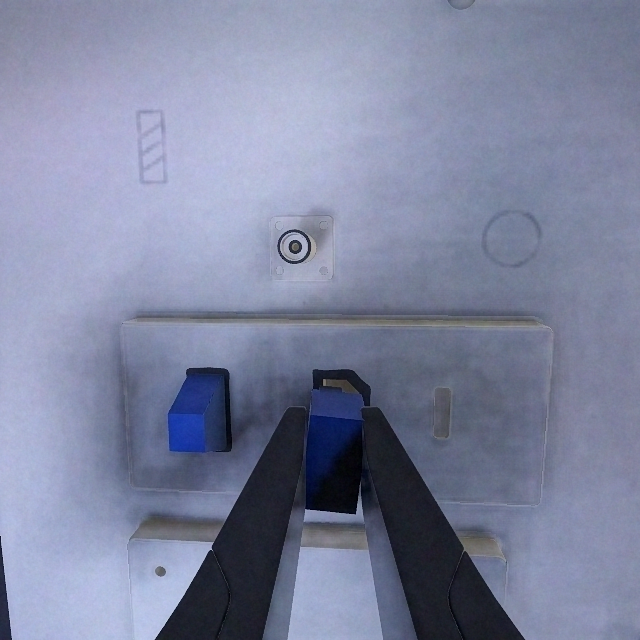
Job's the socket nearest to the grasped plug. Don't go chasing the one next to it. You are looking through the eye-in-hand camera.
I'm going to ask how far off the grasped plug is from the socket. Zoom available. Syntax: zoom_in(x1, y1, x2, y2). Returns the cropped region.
zoom_in(240, 340, 380, 480)
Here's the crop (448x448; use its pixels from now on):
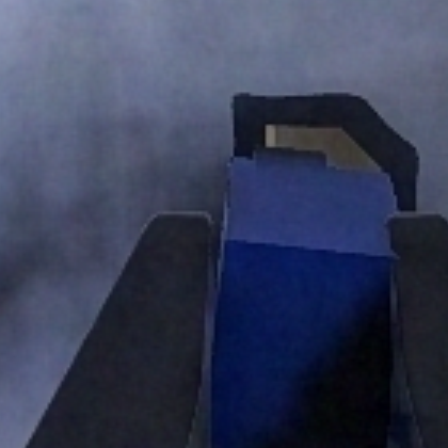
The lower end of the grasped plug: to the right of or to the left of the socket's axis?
Left
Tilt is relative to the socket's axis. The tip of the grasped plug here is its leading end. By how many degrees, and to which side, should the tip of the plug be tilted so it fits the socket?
4° to the right
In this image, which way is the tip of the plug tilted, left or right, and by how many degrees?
Left, 4 degrees
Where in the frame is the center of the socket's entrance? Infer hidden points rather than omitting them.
(319, 233)
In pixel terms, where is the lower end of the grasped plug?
(291, 245)
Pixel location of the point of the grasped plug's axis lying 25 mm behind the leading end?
(298, 389)
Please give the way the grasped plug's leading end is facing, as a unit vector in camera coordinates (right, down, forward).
[0.01, -0.16, 0.99]
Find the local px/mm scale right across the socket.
11.7
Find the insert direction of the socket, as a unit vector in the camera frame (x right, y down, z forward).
[0.08, -0.14, 0.99]
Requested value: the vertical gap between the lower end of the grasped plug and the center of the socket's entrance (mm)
2.8 mm
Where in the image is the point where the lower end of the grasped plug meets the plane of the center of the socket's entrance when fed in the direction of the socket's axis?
(292, 233)
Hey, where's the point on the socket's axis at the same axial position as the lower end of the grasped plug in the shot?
(318, 245)
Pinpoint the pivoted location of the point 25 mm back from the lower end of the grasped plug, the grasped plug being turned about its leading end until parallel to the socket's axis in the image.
(270, 380)
